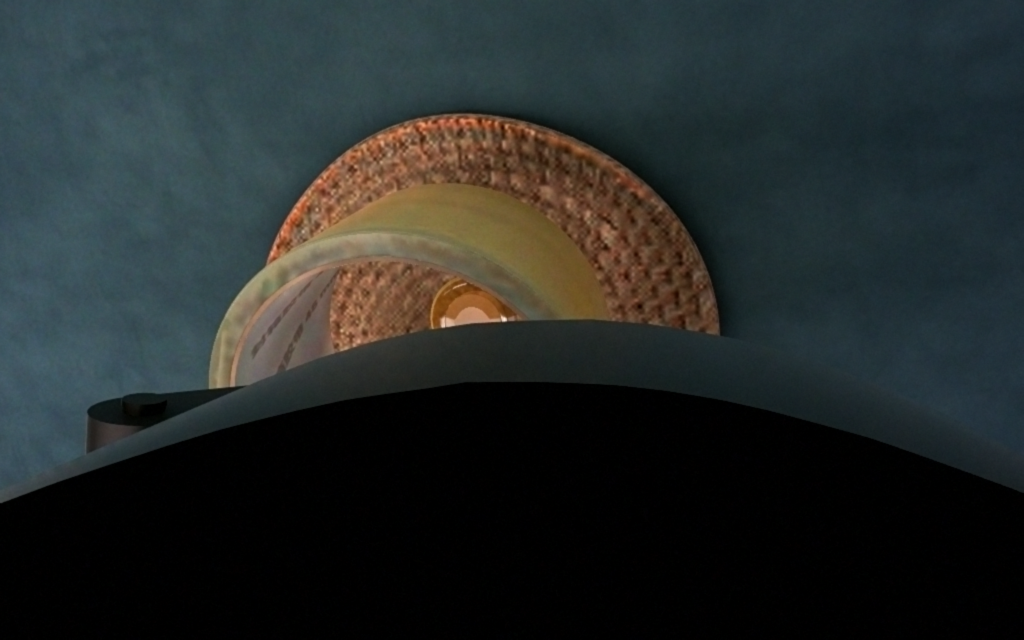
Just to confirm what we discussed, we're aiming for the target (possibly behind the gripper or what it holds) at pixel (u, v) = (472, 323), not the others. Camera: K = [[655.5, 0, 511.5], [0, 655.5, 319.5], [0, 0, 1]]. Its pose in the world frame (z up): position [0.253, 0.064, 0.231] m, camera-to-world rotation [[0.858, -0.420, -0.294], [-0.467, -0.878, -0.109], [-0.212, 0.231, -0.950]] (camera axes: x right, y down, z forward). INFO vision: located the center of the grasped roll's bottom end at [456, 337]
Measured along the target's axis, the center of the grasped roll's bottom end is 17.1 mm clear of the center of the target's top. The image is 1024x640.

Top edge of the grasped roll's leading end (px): [447, 182]
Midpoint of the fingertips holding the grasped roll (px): [589, 408]
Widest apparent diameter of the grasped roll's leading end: 308 px
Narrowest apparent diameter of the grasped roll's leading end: 275 px
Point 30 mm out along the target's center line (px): [443, 349]
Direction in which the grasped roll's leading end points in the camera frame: [0.15, -0.37, 0.92]
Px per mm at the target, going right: 3.1
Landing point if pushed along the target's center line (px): [472, 323]
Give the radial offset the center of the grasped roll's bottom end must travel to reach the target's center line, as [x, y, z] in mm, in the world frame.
[0.2, -0.1, 0.0]
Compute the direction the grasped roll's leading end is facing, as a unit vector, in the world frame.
[0.01, 0.15, -0.99]
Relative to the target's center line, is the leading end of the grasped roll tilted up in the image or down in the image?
Up
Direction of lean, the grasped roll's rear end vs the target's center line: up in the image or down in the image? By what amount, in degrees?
8° down
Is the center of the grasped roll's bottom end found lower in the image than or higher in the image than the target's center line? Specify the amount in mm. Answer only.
0.0 mm
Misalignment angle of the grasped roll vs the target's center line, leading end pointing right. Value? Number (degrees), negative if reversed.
-3
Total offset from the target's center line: 0.2 mm
